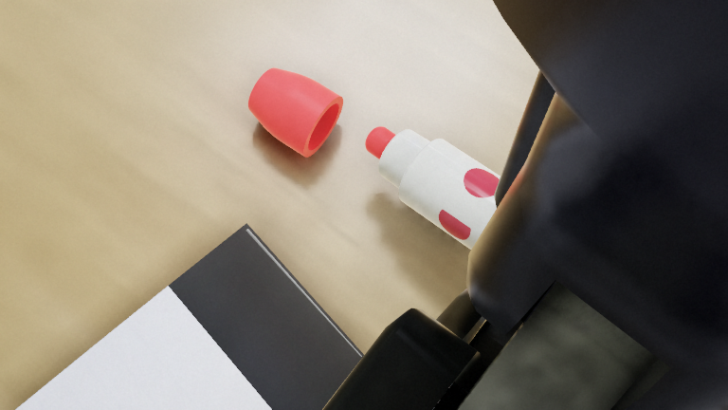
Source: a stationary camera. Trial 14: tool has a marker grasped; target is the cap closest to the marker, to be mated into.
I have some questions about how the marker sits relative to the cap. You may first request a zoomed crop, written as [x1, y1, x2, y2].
[230, 10, 490, 270]
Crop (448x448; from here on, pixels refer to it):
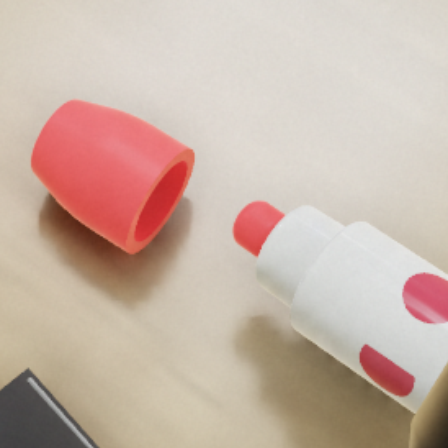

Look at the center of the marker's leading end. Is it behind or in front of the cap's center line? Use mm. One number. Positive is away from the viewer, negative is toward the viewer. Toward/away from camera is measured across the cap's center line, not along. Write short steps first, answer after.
Leading end at (243, 217), cap at (161, 201)
Gap along the axis ≈ 13.0 mm
Pushed straight in, it lands at (164, 168)
Its miss has a component of 14.3 px toward the viewer
Scale that way ≈ 1.91 px/mm
Offset = 14.3 / 1.91 = 7.5 mm
=> -7.5

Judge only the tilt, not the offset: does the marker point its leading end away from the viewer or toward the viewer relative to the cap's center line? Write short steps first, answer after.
If it were straight, the marker would be seen about 78° from end-on
It's seen about 66° from end-on
Its tail end leans 78 - 66 = 12° toward the viewer, so its leading end points away from the viewer
=> away

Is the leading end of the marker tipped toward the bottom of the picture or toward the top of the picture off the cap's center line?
up
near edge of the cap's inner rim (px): (149, 195)
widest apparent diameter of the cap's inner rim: 94 px
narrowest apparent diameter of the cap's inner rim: 25 px
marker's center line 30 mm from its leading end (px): (420, 337)
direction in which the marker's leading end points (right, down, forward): [-0.75, -0.54, 0.37]
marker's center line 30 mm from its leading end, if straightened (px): (432, 333)
